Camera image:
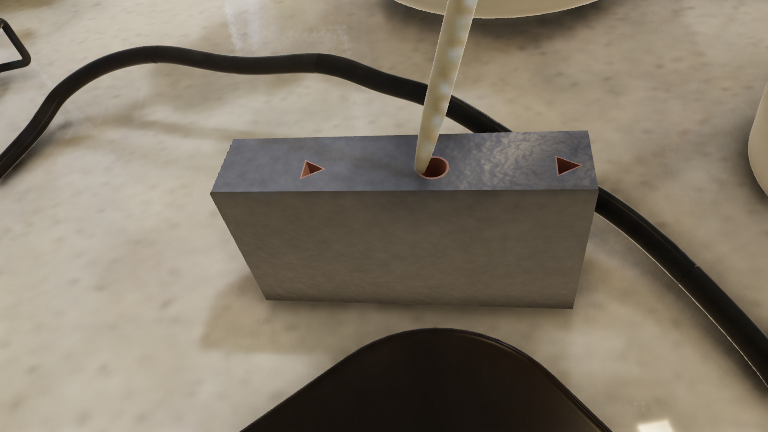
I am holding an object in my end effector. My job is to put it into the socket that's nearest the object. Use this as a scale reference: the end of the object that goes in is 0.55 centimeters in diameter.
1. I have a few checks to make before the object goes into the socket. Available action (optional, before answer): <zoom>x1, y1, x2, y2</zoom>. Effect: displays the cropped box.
<zoom>330, 70, 490, 230</zoom>
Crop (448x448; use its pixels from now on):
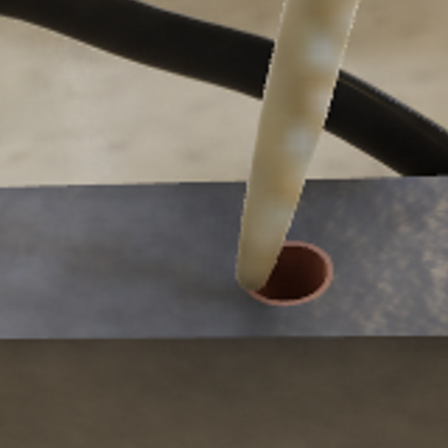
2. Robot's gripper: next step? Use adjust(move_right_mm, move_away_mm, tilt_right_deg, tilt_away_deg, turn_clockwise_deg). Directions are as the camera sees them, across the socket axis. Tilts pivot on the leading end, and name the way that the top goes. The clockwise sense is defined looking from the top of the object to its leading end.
adjust(3.3, 2.1, -18, -12, 0)
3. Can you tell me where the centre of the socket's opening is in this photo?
(287, 272)
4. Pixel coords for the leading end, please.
(249, 286)
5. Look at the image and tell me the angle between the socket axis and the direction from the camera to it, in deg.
46°
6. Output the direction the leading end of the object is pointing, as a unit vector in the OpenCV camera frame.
[-0.17, 0.79, 0.58]
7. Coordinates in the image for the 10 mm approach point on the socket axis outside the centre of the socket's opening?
(278, 183)
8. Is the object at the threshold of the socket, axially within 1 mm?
Yes
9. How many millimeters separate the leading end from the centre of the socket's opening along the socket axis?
0.9 mm
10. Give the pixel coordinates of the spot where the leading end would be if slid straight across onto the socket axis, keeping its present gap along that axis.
(286, 265)
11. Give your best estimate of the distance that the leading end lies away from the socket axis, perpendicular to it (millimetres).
3.9 mm
